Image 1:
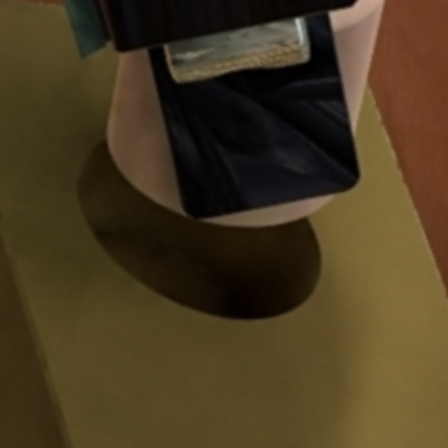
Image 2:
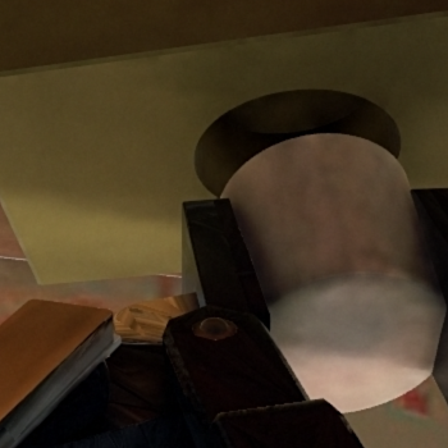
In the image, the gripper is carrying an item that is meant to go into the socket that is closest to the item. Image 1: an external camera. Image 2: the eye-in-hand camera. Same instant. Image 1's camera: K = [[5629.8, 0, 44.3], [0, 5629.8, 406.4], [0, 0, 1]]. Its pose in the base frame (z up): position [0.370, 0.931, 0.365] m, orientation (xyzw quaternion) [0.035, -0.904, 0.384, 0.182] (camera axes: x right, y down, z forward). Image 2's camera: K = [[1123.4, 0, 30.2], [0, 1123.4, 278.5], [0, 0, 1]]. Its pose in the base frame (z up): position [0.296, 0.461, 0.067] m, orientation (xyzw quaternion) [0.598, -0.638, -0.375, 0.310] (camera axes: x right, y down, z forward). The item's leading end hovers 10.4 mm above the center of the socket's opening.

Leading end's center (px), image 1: [225, 151]
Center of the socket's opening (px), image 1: [199, 223]
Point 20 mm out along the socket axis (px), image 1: [263, 104]
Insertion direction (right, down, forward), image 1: [-0.36, 0.68, 0.64]
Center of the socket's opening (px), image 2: [295, 155]
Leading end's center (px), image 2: [311, 206]
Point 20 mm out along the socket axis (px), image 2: [305, 261]
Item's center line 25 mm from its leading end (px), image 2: [341, 326]
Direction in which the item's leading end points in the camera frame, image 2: [0.01, -0.71, 0.71]
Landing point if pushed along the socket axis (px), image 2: [306, 153]
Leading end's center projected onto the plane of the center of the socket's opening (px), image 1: [193, 213]
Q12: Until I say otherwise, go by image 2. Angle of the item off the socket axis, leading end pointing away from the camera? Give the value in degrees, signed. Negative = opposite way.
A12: 12
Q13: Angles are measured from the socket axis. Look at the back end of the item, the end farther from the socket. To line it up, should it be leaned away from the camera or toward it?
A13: Away
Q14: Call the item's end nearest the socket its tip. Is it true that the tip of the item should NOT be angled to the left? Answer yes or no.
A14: yes
